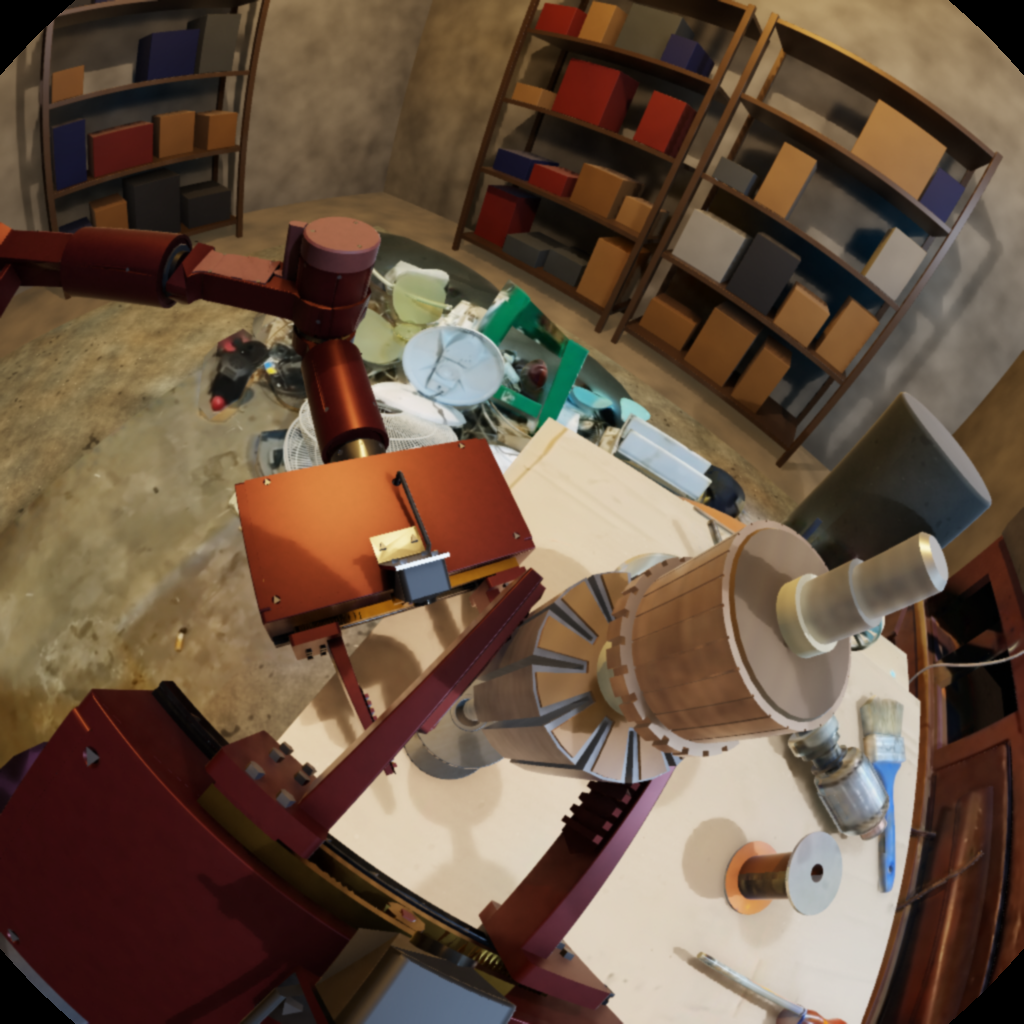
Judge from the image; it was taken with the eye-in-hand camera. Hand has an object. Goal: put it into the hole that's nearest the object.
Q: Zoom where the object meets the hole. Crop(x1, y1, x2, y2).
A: crop(410, 670, 510, 770)
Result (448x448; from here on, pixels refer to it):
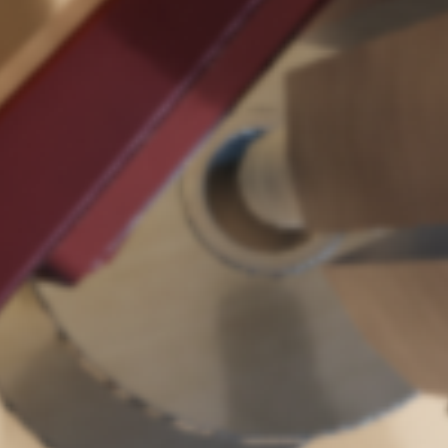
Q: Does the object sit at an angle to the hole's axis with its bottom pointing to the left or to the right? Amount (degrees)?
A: 4.0° left
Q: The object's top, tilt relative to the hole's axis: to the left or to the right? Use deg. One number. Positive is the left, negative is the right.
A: -4.0
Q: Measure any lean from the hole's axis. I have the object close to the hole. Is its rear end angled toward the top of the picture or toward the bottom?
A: Bottom
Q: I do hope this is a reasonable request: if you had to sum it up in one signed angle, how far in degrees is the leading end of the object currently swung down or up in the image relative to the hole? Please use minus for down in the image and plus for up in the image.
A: +10.4°
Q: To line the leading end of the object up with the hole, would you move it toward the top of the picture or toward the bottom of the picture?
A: up
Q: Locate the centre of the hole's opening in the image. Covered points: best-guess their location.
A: (268, 190)
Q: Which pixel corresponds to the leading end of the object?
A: (285, 178)
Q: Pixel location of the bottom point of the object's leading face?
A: (281, 228)
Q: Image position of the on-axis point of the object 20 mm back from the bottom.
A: (347, 167)
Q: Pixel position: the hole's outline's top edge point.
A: (270, 130)
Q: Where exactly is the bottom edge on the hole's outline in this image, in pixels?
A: (266, 251)
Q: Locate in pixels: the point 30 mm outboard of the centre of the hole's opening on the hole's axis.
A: (334, 119)
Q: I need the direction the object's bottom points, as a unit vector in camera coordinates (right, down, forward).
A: [-0.35, 0.44, 0.83]
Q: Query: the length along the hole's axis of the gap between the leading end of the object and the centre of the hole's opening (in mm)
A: 20.8
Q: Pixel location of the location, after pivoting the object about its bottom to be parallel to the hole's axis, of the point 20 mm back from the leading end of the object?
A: (334, 127)
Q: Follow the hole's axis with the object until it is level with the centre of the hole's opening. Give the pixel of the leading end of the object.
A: (243, 222)
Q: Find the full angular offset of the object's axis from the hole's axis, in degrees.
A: 11.1
